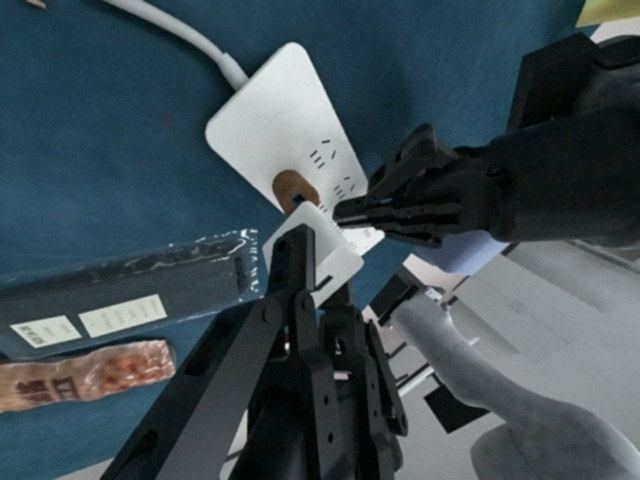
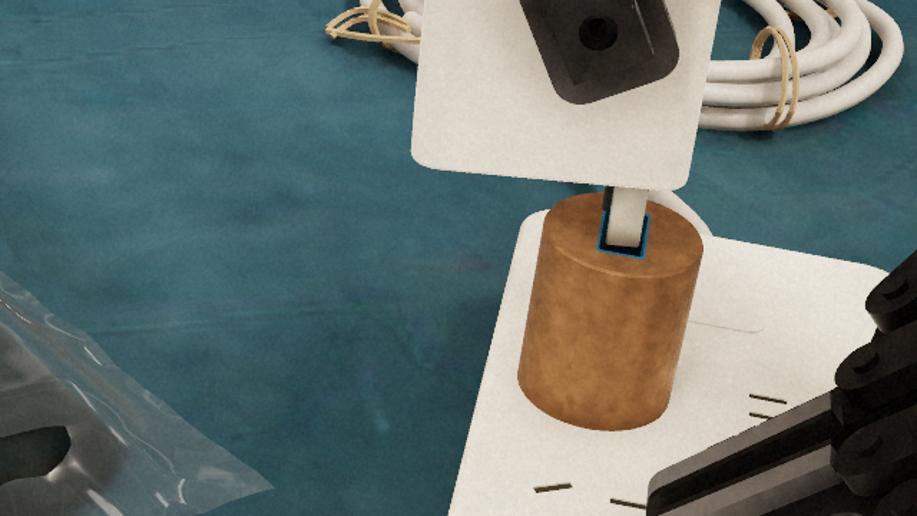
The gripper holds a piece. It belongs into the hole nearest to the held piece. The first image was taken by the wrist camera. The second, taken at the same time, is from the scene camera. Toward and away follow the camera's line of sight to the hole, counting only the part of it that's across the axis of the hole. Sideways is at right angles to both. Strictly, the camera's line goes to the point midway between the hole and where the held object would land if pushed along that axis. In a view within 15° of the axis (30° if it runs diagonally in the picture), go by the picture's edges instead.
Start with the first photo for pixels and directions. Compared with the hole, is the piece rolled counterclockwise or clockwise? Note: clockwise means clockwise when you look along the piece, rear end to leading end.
Counterclockwise
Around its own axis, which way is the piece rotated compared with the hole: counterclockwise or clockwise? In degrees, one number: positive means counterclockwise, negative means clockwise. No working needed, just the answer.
8
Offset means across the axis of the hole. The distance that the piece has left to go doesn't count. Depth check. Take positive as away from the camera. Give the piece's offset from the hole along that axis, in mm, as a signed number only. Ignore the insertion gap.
+2.4
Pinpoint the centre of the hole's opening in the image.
(301, 203)
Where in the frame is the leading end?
(303, 207)
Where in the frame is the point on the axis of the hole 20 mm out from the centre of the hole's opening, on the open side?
(311, 216)
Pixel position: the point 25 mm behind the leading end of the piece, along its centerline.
(314, 224)
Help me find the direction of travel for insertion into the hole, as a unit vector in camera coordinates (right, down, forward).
[-0.40, -0.58, 0.71]
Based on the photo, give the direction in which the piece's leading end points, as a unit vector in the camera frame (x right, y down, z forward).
[-0.38, -0.60, 0.70]
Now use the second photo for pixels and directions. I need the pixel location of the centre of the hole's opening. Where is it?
(624, 232)
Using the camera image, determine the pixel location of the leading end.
(619, 227)
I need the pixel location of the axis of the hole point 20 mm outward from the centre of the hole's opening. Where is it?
(642, 139)
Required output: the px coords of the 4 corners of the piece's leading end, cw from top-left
(601, 207), (633, 210), (638, 248), (605, 245)
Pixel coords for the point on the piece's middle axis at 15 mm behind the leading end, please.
(631, 158)
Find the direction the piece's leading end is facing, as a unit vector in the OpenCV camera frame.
[-0.10, 0.85, 0.52]
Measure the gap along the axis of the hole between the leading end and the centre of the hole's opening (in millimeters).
2.0
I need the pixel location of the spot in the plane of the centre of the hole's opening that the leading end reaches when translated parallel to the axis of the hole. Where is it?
(617, 237)
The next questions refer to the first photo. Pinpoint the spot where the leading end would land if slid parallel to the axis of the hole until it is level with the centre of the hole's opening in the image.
(302, 206)
